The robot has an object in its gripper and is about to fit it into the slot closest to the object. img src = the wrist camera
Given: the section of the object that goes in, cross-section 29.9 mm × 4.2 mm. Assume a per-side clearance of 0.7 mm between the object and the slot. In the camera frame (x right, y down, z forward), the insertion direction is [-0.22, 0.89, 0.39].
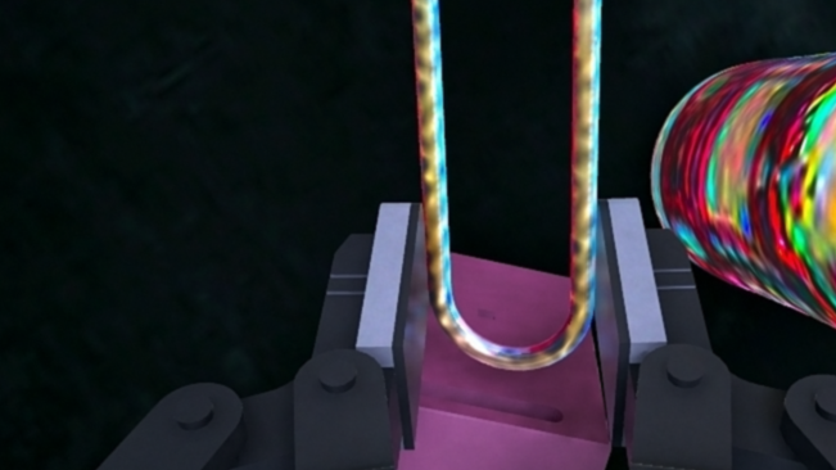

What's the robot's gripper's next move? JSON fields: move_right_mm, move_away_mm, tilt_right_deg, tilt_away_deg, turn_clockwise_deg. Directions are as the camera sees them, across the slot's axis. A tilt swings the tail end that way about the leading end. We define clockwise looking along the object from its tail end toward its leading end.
{"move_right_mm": -4.0, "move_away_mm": 2.8, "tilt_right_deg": 16, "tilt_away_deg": 3, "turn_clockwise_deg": -13}

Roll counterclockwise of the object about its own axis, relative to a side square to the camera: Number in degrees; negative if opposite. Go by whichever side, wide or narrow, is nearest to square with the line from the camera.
-15

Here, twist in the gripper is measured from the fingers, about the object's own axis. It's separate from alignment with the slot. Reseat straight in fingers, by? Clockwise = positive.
-14°

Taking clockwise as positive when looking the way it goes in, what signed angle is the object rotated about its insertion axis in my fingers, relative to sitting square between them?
14°
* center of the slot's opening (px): [482, 400]
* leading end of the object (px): [513, 368]
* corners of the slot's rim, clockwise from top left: [402, 376], [562, 408], [564, 424], [400, 391]
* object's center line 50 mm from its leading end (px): [499, 99]
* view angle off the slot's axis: 59°
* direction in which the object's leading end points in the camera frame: [0.05, 0.91, 0.41]
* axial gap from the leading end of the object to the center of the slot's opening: 10 mm
